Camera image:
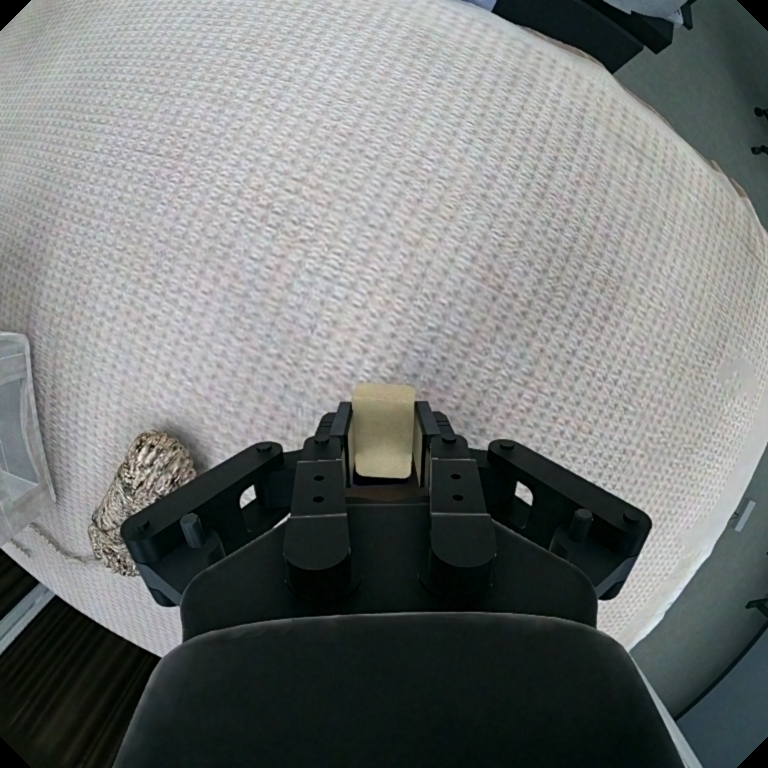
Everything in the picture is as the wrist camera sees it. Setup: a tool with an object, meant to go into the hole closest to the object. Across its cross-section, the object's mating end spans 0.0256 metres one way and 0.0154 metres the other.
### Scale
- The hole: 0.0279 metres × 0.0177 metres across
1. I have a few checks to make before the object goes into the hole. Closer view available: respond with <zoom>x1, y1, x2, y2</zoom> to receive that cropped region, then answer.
<zoom>310, 340, 470, 500</zoom>
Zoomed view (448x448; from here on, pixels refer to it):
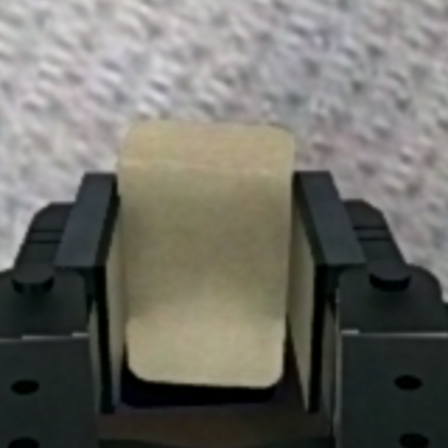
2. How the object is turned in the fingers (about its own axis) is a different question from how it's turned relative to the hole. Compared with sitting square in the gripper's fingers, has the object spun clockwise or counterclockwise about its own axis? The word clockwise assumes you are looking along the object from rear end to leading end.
clockwise
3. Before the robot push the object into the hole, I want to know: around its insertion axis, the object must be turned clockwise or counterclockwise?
Counterclockwise
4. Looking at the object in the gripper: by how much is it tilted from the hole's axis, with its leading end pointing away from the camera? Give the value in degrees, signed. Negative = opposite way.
-1.8
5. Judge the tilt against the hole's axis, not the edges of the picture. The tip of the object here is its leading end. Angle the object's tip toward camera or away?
away
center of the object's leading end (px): [207, 357]
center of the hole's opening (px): [197, 368]
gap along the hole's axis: 2.4 mm
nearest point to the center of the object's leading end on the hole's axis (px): [196, 358]
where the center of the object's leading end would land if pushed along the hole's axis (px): [207, 367]
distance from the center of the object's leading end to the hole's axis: 1.7 mm
